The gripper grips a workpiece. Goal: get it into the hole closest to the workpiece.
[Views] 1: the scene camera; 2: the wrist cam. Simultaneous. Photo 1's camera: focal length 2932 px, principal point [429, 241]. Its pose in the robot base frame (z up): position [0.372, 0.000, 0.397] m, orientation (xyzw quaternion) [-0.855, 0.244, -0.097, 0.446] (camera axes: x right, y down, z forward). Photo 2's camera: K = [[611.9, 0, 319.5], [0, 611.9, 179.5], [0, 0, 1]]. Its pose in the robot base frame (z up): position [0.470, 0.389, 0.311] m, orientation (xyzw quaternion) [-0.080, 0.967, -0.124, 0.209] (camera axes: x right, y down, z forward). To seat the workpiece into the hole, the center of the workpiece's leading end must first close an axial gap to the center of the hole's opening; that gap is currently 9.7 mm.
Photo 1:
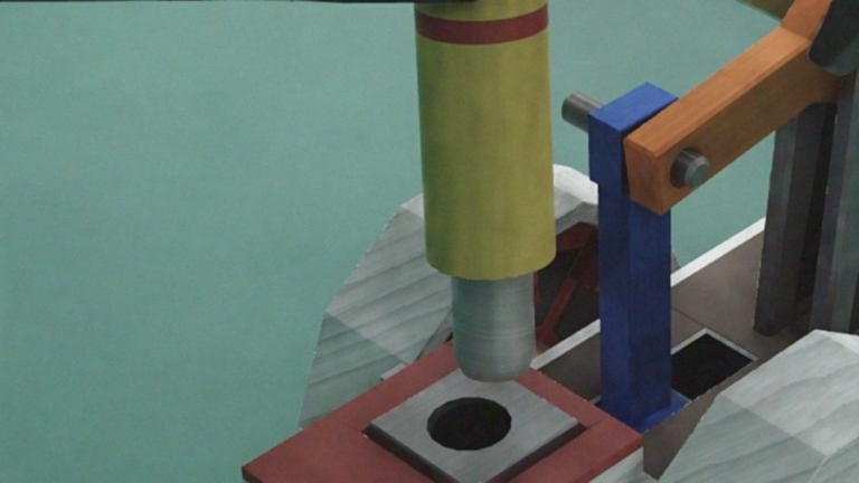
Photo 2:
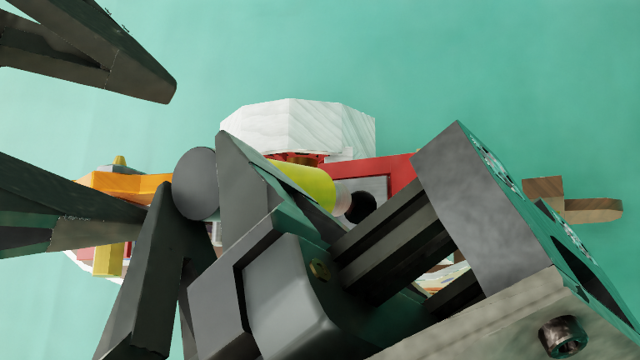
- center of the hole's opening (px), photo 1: [469, 423]
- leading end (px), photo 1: [495, 368]
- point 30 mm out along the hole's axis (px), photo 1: [461, 284]
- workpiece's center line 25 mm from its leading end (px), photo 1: [489, 233]
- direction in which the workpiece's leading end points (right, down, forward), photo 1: [0.04, 0.93, 0.37]
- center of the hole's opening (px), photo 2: [359, 207]
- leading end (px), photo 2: [339, 199]
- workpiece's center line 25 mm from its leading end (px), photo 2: [305, 195]
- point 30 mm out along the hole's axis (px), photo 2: [333, 188]
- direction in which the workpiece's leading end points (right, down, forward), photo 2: [0.53, 0.08, 0.85]
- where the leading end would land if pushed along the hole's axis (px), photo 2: [347, 205]
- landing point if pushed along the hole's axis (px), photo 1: [497, 412]
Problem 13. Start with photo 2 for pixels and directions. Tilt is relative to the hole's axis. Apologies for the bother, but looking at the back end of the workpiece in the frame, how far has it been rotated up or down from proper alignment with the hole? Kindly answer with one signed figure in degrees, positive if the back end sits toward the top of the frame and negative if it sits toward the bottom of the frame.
-10°
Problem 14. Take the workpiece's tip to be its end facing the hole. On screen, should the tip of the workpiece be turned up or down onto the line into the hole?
down
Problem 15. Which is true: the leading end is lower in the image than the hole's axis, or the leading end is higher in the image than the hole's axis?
higher
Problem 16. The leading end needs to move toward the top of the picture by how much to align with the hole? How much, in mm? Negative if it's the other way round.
-1.4
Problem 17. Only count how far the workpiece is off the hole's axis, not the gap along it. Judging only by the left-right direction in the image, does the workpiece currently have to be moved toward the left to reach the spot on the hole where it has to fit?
No
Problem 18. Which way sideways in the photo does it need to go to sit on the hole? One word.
right
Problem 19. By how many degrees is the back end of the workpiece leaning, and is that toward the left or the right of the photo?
10°, toward the left.
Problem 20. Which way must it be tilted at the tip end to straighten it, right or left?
left
